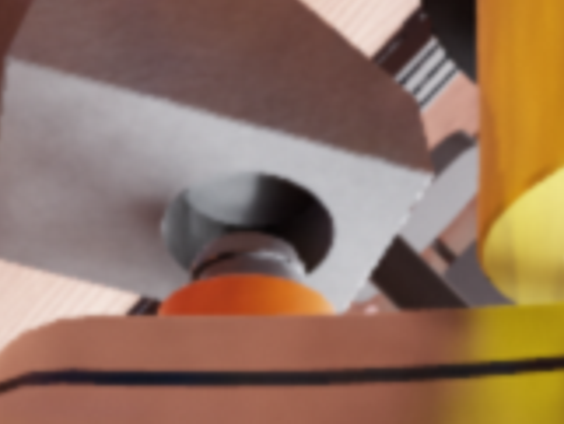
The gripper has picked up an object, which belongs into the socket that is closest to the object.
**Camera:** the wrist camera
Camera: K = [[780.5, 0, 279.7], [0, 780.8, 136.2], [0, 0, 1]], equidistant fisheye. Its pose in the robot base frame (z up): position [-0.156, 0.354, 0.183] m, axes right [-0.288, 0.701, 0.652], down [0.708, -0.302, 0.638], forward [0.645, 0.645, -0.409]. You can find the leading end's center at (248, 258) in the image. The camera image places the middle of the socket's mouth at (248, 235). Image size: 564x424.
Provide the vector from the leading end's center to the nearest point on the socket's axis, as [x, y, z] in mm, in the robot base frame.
[-0.1, -0.1, -0.1]
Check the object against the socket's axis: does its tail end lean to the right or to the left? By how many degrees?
Right, 1 deg
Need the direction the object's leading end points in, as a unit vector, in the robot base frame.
[-0.09, 0.65, -0.76]
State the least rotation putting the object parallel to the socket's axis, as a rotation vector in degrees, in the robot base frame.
[3, -6, -5]
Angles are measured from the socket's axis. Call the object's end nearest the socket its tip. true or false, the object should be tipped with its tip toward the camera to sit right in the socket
false
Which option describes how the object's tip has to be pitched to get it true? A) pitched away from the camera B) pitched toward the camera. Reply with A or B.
A
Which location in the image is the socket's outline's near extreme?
(250, 171)
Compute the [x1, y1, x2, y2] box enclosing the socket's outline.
[162, 172, 334, 290]
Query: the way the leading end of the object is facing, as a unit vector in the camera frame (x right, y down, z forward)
[-0.01, -0.74, 0.67]
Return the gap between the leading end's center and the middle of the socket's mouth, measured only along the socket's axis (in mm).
5.7 mm
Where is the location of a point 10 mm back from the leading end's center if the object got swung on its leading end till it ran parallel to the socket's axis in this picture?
(246, 299)
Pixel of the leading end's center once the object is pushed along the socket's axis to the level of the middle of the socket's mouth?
(248, 236)
